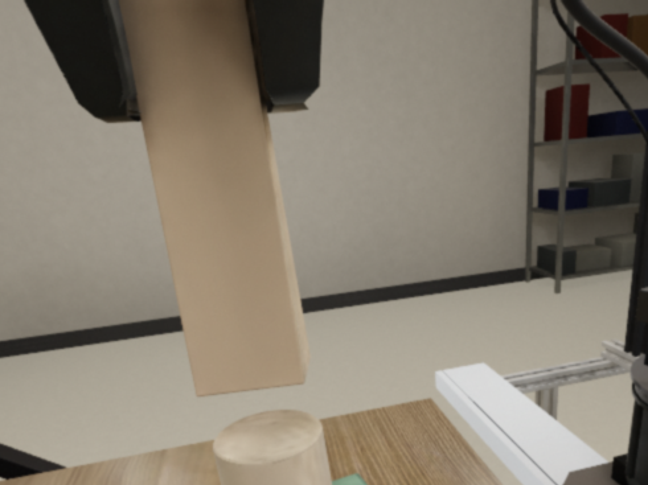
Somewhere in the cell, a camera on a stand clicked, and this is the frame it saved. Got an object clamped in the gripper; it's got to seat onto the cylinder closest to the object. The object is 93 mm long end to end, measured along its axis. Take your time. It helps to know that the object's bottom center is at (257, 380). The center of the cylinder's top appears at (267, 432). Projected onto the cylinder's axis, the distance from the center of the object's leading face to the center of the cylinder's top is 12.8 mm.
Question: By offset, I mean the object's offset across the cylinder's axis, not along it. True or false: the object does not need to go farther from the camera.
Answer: True
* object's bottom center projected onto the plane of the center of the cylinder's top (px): (266, 422)
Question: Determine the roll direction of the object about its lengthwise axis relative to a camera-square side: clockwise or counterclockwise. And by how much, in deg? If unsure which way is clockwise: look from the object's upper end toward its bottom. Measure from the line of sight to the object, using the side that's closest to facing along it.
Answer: 14° clockwise
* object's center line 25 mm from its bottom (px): (239, 287)
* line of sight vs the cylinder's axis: 63°
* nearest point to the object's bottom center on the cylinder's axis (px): (259, 389)
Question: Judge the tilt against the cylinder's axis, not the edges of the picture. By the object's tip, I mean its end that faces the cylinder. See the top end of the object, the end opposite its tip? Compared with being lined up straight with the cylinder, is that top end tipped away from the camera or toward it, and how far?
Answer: Away from the camera, 6 degrees.
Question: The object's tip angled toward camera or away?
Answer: toward
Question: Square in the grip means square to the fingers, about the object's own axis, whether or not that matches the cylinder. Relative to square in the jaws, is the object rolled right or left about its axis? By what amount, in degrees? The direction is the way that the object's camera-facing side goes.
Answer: 13° left
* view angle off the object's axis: 75°
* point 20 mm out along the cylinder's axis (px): (254, 363)
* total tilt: 6°
